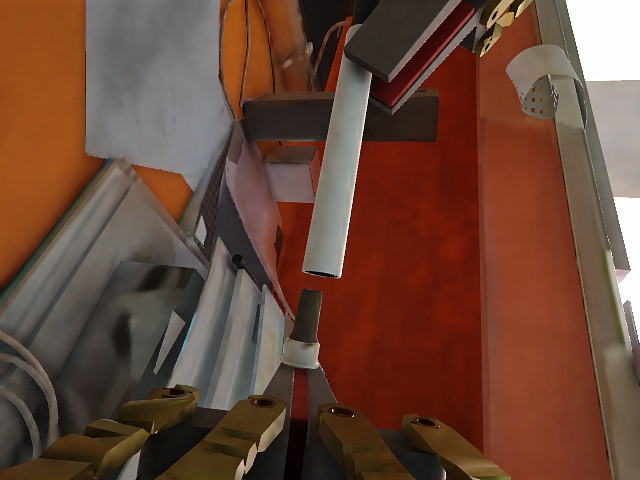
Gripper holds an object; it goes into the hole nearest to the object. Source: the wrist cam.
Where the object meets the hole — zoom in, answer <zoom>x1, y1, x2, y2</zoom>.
<zoom>250, 240, 390, 380</zoom>
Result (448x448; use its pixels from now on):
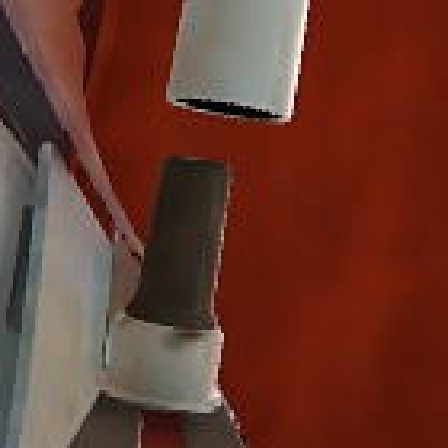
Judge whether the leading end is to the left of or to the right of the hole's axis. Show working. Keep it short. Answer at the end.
Leading end at (198, 159), hole at (228, 109)
Gap along the axis ≈ 6.4 mm
Pushed straight in, it lands at (207, 106)
Its miss has a component of 20.9 px to the left
Scale that way ≈ 8.41 px/mm
Offset = 20.9 / 8.41 = 2.5 mm
So: Left
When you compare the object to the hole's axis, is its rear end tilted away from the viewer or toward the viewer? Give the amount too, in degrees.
8° away
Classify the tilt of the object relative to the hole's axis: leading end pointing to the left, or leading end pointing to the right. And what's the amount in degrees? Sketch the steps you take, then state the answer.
Leading end at (198, 159)
20 mm back along its center line: (168, 329)
If it were straight, that would be at (170, 332)
The difference has a component of 1.9 px to the left
At about 8.66 px/mm, that's 1.9 / 8.66 = 0.2 mm
Its rear end leans asin(0.2 / 20) = 1° that way, so its leading end points to the right
So: 1° right
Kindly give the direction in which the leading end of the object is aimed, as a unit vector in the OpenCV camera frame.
[0.17, -0.98, 0.07]
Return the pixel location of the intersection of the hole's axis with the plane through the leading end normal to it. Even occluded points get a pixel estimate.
(219, 163)
